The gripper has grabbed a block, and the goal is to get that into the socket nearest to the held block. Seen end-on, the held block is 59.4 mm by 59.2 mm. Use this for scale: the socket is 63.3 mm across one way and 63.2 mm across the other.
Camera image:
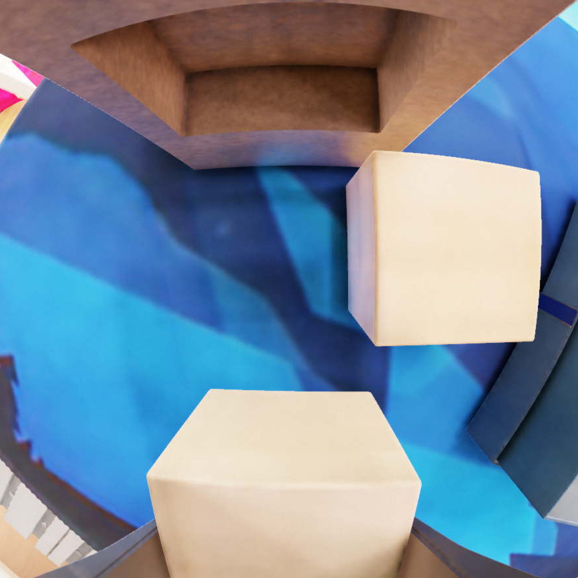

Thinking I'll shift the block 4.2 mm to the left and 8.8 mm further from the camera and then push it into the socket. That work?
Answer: No. That move goes the wrong way. Swing the block's tail end 4 deg further from the camera, pivoting on its leading end. Move the block 4.2 mm to the left and 8.8 mm nearer to the camera. Then push it straight in.

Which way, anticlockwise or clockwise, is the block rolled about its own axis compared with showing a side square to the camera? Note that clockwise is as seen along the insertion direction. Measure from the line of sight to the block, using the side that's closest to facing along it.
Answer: Anticlockwise

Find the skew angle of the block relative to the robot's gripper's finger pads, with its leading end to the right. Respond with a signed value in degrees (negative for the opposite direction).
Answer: 2

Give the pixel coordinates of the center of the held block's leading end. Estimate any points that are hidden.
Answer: (286, 425)

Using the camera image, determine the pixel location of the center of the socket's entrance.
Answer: (270, 87)

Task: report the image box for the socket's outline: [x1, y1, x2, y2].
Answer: [67, 21, 460, 137]

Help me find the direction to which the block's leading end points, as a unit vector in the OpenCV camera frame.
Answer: [0.01, -0.98, -0.18]

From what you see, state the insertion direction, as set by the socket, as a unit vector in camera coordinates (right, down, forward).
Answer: [0.00, -0.97, -0.25]

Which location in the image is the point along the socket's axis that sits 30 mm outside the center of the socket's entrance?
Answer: (269, 211)

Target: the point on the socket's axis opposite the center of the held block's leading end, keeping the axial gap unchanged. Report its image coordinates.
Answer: (271, 441)

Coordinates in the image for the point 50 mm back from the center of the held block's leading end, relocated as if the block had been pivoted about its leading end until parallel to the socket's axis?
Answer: (286, 544)

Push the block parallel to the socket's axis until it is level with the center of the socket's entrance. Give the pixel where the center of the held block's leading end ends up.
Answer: (287, 101)
